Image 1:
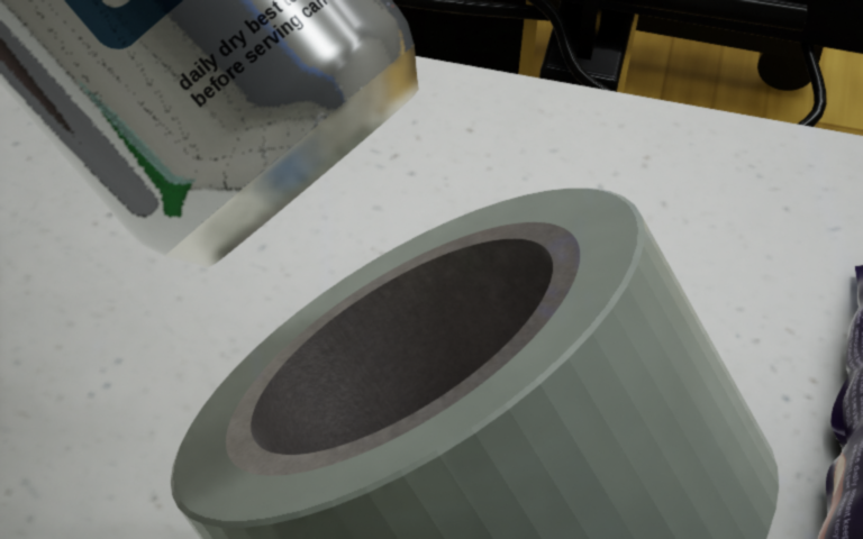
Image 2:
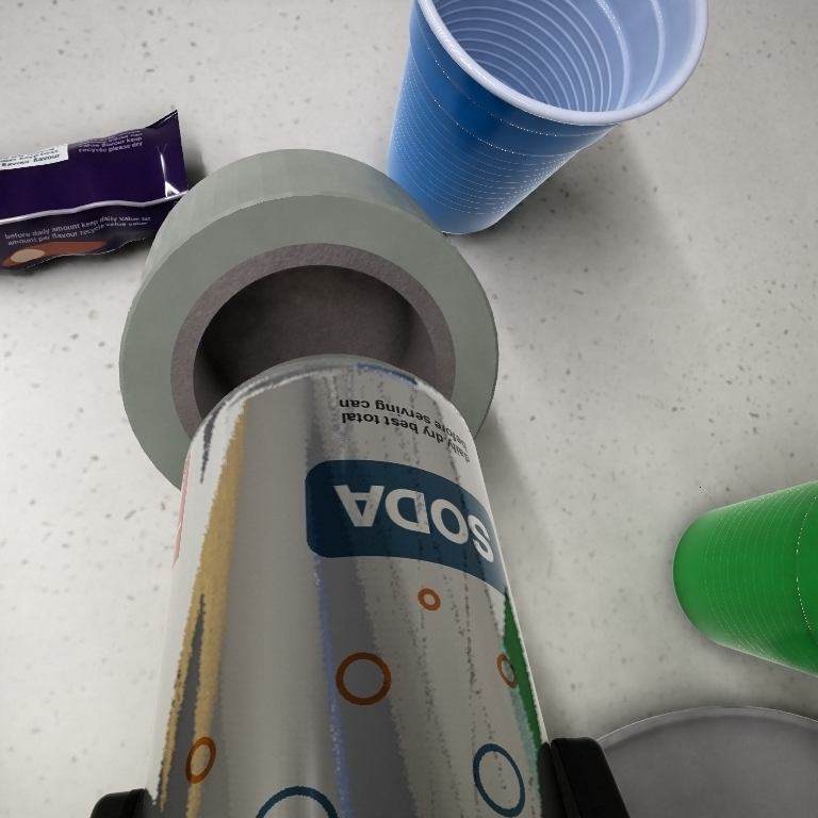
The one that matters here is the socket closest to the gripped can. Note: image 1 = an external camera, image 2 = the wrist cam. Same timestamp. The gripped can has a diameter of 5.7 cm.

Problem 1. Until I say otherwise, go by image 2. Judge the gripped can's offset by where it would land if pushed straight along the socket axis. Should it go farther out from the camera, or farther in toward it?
Farther out from the camera, 3.6 mm.
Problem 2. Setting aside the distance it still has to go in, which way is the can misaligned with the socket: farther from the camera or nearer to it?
Nearer
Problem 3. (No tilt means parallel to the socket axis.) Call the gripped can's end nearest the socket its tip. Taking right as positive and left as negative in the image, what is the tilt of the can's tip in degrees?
5.7°
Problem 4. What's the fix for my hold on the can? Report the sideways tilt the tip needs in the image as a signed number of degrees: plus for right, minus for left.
-5.7°
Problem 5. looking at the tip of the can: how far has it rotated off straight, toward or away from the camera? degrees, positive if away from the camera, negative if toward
-14.9°
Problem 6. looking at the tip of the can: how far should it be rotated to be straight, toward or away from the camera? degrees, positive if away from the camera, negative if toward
+14.9°
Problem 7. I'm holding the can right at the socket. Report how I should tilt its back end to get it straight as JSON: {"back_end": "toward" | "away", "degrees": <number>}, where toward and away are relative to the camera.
{"back_end": "toward", "degrees": 14.9}
